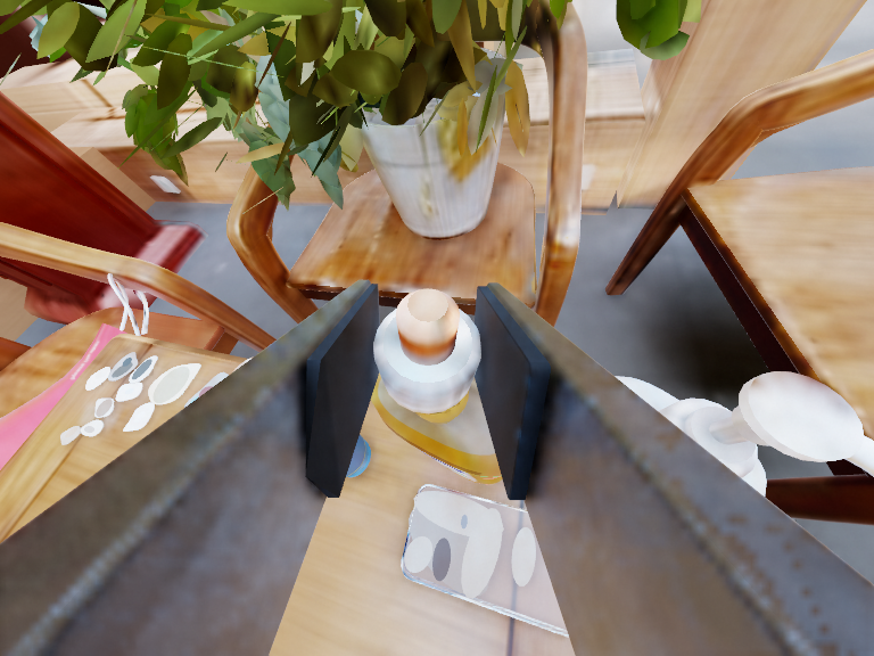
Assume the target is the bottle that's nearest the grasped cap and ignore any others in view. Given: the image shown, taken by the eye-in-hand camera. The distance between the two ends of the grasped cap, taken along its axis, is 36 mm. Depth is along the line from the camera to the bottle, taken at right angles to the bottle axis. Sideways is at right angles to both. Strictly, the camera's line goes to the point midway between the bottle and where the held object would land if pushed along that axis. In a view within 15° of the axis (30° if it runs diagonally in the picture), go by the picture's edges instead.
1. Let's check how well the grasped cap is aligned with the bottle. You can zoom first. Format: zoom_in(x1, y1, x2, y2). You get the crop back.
zoom_in(360, 240, 570, 450)
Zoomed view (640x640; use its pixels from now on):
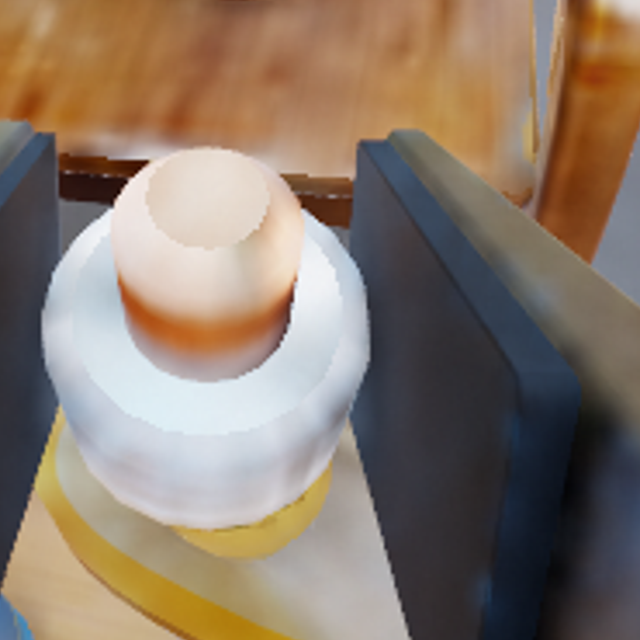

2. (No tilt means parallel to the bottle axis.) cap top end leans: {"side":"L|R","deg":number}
{"side":"R","deg":10}

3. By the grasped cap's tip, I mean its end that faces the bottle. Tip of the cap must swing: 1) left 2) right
2
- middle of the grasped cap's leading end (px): x=207, y=387
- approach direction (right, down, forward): [0.15, 0.49, 0.86]
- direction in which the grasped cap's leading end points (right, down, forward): [-0.03, 0.51, 0.86]
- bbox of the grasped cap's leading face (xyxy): [68, 267, 347, 529]
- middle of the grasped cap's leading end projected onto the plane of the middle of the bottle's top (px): x=228, y=431
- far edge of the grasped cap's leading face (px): x=155, y=276
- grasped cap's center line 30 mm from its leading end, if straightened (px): x=141, y=249
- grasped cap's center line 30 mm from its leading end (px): x=207, y=240
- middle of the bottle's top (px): x=225, y=429
